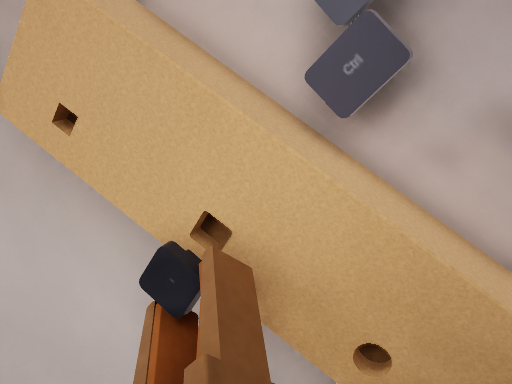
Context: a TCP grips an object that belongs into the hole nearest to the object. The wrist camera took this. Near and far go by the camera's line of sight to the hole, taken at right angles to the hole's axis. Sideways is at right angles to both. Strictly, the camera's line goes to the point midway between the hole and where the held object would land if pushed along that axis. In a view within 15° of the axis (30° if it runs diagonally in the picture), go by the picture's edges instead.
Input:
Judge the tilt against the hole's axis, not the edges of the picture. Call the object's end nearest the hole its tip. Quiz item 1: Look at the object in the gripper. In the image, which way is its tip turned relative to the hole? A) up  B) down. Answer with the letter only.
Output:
B
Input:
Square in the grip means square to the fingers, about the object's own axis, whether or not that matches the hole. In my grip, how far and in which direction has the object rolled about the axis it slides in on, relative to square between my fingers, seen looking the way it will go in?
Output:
11° counterclockwise
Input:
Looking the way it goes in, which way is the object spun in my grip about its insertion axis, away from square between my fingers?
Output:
Counterclockwise
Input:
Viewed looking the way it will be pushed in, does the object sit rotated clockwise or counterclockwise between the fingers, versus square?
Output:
counterclockwise
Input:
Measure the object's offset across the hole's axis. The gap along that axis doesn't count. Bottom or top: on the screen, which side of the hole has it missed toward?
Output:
bottom
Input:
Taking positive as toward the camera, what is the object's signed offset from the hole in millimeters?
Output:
-5 mm
